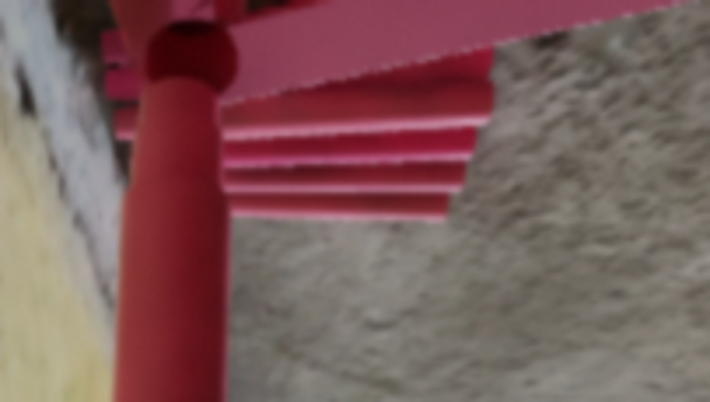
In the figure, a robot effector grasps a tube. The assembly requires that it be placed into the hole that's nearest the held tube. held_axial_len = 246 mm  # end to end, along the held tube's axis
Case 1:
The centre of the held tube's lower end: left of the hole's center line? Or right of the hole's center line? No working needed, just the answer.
left
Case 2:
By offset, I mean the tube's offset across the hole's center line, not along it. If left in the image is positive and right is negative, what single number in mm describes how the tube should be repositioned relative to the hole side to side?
-2 mm
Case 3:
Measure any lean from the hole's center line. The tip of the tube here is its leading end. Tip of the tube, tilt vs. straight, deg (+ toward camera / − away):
13°
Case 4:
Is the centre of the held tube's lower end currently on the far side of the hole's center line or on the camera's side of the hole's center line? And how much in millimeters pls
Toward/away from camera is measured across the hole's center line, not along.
far side, 5 mm
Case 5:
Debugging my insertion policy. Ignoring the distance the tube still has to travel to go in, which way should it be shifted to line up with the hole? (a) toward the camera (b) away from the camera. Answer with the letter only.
a
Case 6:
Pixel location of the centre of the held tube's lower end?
(179, 104)
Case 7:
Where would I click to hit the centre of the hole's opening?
(191, 63)
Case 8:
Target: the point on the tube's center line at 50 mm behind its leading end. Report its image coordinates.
(172, 315)
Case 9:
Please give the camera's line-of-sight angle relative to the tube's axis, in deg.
55 deg
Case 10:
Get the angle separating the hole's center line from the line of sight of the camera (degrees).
40 deg
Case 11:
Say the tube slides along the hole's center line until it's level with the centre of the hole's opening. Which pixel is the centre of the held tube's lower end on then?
(180, 80)
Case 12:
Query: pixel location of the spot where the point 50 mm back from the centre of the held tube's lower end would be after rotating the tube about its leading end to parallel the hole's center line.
(171, 288)
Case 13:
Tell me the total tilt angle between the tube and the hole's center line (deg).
13 deg
